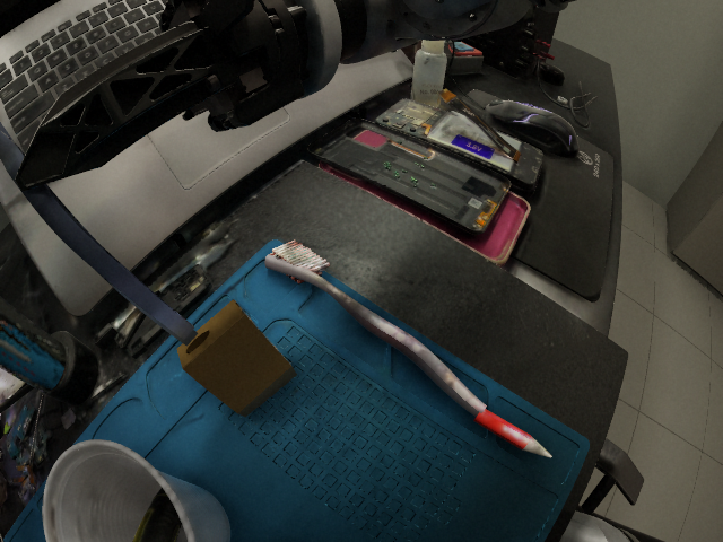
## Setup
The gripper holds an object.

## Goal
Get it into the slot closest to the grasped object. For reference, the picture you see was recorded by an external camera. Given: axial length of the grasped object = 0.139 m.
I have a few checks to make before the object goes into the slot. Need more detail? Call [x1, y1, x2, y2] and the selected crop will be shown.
[120, 270, 240, 390]
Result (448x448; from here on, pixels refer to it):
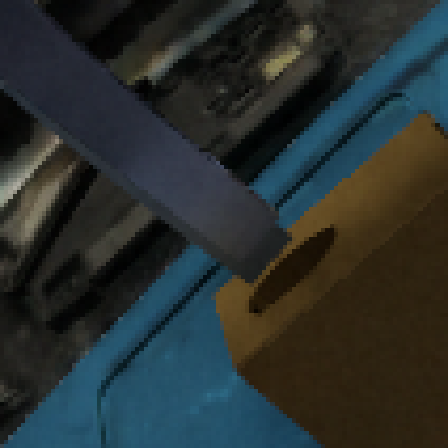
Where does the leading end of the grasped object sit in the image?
[270, 259]
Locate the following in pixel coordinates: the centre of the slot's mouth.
[292, 269]
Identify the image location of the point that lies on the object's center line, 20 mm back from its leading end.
[146, 157]
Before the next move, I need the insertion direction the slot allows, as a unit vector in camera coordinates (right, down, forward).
[0.38, 0.72, 0.58]
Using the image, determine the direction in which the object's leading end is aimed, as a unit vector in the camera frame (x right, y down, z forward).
[0.39, 0.64, 0.66]
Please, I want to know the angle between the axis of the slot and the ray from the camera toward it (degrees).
62
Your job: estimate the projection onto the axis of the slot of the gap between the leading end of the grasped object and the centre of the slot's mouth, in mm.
1.5
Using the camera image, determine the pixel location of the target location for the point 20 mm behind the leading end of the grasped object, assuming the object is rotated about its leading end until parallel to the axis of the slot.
[156, 141]
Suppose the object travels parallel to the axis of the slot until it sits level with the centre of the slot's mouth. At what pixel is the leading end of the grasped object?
[279, 267]
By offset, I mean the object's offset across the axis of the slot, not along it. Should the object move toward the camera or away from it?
toward
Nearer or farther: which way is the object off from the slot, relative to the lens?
Farther
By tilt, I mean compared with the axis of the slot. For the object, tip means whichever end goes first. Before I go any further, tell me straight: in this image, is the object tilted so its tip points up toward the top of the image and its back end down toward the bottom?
Yes
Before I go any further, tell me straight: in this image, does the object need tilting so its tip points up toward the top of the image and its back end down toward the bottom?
No
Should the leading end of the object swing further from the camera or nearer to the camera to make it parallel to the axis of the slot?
nearer
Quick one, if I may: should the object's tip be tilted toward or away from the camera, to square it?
Toward
